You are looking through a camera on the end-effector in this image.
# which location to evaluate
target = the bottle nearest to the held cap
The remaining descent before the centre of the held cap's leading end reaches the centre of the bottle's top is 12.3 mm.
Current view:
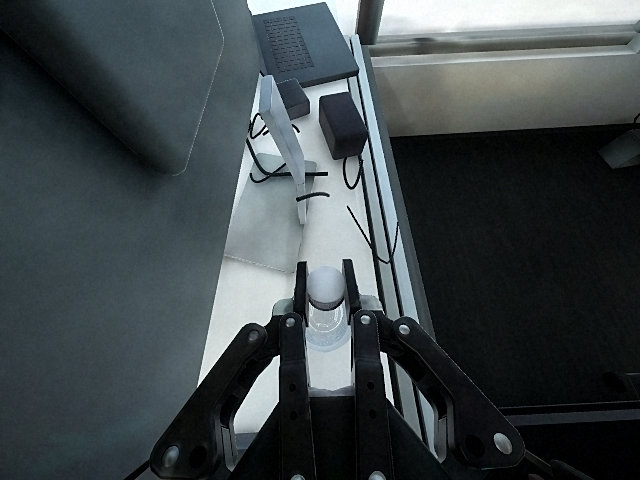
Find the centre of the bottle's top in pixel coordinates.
(324, 311)

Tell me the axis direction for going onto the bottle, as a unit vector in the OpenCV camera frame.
[0.00, 0.38, 0.93]

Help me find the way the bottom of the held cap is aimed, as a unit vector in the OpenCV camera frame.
[0.03, 0.51, 0.86]

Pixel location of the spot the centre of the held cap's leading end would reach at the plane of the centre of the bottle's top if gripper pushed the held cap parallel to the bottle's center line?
(325, 293)

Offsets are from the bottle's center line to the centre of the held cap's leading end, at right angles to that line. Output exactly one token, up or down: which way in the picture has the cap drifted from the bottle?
up

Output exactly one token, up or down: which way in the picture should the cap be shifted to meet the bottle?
down

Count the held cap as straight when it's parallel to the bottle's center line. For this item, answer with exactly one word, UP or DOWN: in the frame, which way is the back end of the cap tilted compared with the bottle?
UP

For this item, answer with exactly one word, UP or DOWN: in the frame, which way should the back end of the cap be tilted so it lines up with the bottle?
DOWN
